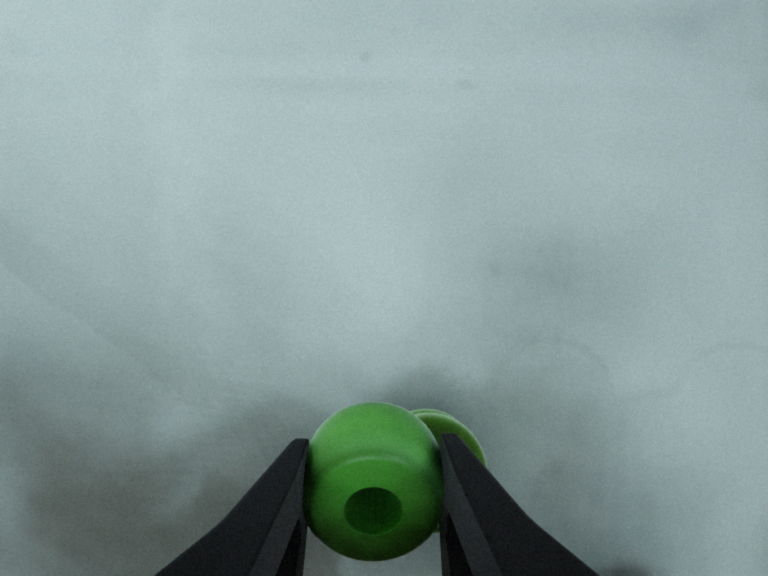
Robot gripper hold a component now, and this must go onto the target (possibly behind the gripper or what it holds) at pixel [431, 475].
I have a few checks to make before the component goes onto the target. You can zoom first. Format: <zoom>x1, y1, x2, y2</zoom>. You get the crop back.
<zoom>190, 256, 510, 576</zoom>
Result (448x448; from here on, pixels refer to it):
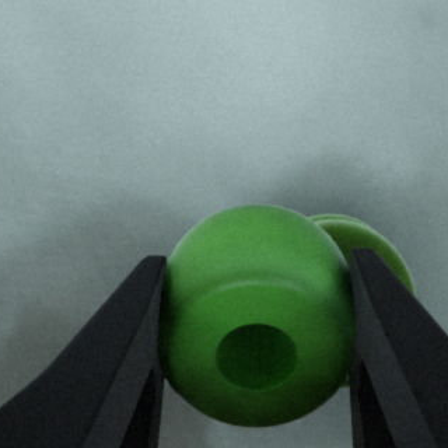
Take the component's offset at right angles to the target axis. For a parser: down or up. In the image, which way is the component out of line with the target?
up
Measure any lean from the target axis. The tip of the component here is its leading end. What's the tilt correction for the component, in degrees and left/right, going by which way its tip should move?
3° right
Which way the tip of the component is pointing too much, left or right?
It points too much to the left.
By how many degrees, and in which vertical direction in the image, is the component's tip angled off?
29° up
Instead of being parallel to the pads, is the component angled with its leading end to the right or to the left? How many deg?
1° left
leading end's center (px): [256, 272]
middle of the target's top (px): [338, 307]
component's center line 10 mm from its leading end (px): [256, 315]
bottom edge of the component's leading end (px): [256, 341]
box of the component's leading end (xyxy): [172, 199, 339, 341]
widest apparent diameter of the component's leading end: 168 px
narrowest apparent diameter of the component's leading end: 142 px
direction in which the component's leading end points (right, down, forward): [-0.02, -0.32, 0.95]
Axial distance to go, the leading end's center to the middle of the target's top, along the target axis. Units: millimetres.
Unclear when looking along the axis: roughly 9 to 23 mm. A look from the side would help.
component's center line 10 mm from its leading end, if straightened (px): [252, 280]
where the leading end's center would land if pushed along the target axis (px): [261, 263]
